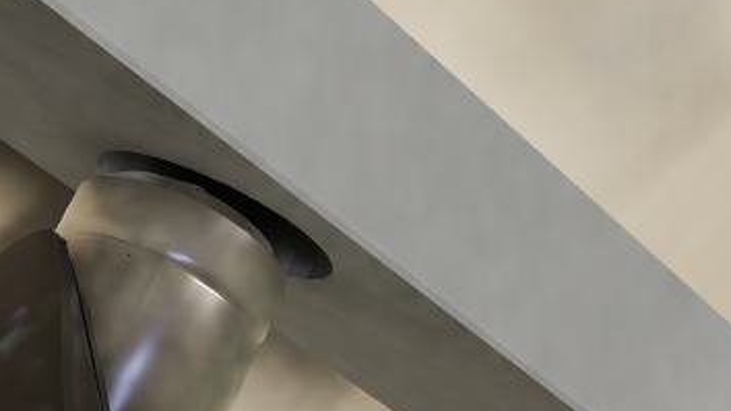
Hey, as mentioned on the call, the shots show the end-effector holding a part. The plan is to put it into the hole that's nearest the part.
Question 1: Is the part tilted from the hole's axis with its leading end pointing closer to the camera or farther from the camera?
farther

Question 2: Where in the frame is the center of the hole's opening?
(212, 216)

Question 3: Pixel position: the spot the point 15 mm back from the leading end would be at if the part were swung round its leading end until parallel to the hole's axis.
(116, 371)

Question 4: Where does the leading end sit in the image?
(188, 225)

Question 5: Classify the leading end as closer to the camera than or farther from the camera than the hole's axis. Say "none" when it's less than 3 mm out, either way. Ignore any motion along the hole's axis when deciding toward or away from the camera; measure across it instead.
none

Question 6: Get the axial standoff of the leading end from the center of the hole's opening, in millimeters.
2 mm

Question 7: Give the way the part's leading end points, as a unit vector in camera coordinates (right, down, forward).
[0.45, -0.79, 0.41]

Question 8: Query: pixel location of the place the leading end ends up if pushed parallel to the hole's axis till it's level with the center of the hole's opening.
(195, 209)
